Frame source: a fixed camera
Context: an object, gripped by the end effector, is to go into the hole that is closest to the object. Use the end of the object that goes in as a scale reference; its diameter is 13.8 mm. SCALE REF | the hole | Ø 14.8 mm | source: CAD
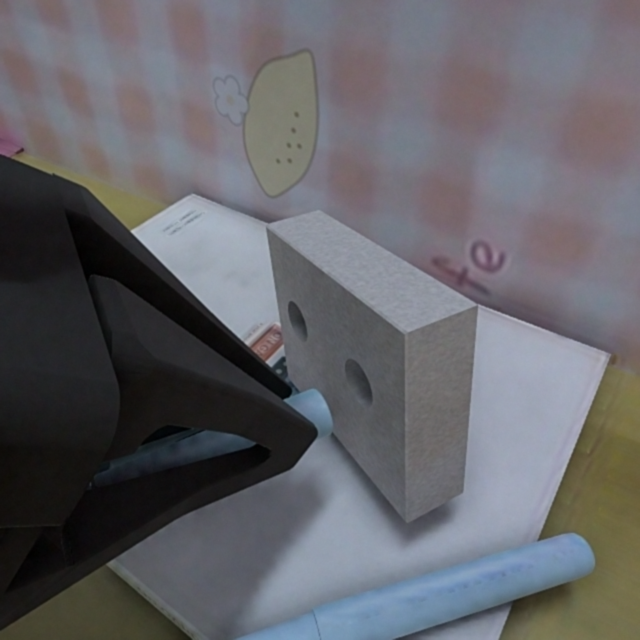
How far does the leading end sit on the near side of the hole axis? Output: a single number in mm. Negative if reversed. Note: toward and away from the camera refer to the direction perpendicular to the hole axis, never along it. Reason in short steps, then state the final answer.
Leading end at (322, 411), hole at (358, 383)
Gap along the axis ≈ 11.3 mm
Pushed straight in, it lands at (356, 396)
Its miss has a component of 6.6 px to the far side
Scale that way ≈ 1.3 px/mm
Offset = 6.6 / 1.3 = 5.1 mm
Answer: -5.1
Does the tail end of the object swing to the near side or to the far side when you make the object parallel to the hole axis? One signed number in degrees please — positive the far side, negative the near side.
-1
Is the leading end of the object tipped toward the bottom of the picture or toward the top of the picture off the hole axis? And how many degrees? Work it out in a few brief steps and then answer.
Leading end at (322, 411)
30 mm back along its center line: (221, 452)
If it were straight, that would be at (221, 453)
The difference has a component of 1.2 px toward the top of the picture
At about 3.85 px/mm, that's 1.2 / 3.85 = 0.3 mm
Its tail end leans asin(0.3 / 30) = 1° that way, so its leading end points toward the bottom of the picture
Answer: down, 1°
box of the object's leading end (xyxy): [311, 388, 333, 434]
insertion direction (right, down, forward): [0.88, -0.31, 0.36]
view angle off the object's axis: 73°
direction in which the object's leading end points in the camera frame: [0.89, -0.31, 0.34]
